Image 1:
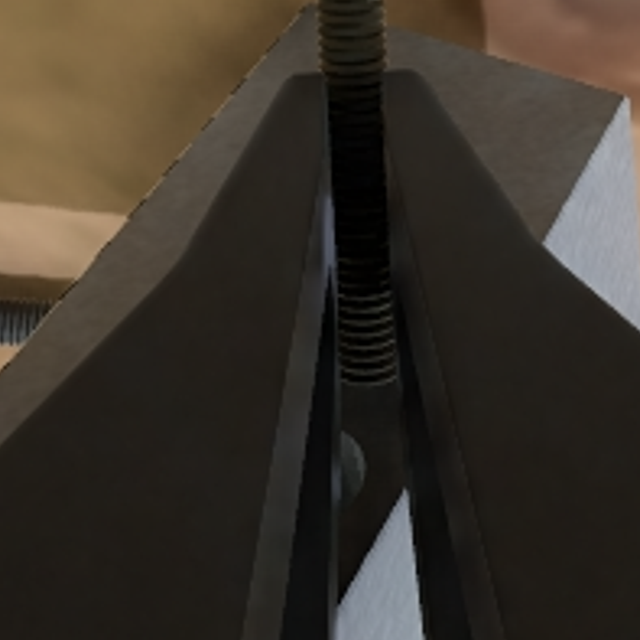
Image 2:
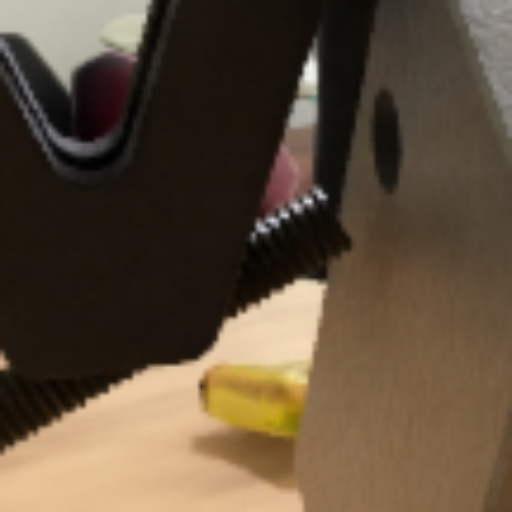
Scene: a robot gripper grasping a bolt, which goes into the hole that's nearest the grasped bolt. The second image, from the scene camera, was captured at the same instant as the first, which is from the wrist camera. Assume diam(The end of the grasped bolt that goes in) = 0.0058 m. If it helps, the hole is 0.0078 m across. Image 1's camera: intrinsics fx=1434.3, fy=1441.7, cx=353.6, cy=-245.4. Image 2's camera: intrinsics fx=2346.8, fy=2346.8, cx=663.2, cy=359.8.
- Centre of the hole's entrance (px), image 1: [316, 473]
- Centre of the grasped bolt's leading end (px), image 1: [368, 371]
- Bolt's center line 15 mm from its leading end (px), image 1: [359, 191]
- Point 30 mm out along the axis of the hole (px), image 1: [239, 218]
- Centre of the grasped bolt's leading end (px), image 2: [336, 216]
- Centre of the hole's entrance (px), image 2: [386, 140]
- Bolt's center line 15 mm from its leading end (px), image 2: [163, 316]
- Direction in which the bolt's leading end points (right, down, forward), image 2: [0.86, -0.51, 0.10]
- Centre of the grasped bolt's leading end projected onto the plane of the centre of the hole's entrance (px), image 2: [369, 214]
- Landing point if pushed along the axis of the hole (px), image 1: [372, 390]

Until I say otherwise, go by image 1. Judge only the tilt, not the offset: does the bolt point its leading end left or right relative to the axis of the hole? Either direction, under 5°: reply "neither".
Left

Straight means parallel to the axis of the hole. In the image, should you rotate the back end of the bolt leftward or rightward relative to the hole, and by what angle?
Leftward, 12°

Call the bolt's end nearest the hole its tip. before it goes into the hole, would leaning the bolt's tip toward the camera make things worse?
yes

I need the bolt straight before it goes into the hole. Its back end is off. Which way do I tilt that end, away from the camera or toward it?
Toward the camera.

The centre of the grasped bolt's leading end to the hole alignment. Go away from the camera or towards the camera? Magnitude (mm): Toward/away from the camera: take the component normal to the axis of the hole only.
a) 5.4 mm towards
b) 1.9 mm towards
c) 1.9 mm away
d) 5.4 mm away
a

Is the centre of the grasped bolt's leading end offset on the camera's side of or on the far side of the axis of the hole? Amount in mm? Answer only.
Far side, 5.4 mm

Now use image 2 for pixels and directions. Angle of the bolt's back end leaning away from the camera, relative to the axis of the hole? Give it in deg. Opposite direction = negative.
13

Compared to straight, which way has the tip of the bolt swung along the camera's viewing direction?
Toward the camera
